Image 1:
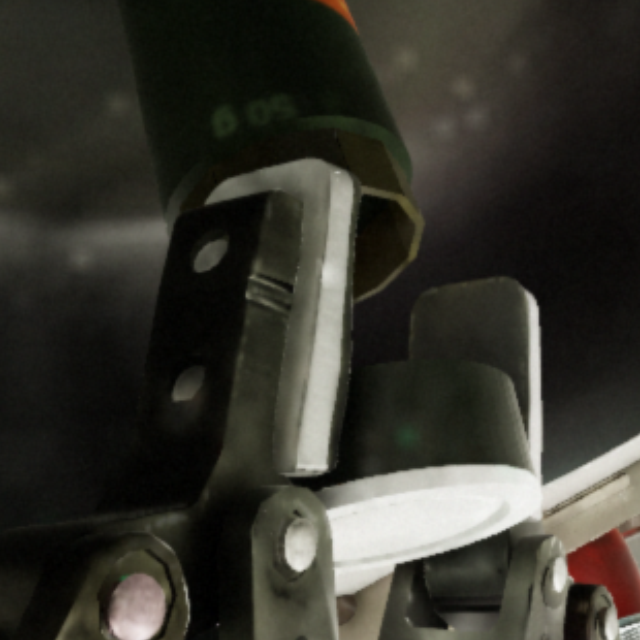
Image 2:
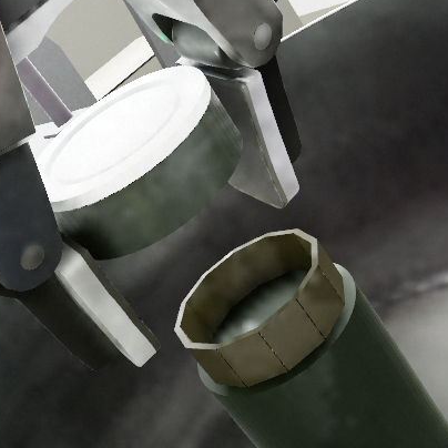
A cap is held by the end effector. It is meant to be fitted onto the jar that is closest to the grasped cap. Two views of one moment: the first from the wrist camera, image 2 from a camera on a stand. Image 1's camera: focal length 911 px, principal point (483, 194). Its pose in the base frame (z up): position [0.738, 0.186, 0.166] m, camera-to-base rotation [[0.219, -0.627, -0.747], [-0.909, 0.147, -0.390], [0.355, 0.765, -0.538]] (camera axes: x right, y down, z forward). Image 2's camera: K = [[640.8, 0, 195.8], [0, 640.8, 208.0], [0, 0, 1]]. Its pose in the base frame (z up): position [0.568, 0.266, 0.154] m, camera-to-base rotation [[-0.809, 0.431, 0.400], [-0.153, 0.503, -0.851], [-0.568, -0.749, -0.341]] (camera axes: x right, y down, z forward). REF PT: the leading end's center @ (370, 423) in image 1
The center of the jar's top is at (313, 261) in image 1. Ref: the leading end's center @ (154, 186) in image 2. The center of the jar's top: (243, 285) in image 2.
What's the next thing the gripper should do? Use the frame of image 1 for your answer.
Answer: Tilt the cap's tail end 7° right and 3° to the near side, pivoting on its leading end. Move the cap 1 mm left and 2 mm to the far side. Then push it straight on.
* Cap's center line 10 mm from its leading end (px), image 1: (383, 497)
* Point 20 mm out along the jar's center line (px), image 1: (349, 375)
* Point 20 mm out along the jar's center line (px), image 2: (190, 214)
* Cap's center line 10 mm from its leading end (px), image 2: (126, 148)
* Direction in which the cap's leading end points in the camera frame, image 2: [0.52, 0.72, 0.47]
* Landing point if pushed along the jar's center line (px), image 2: (234, 289)
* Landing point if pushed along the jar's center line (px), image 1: (315, 252)
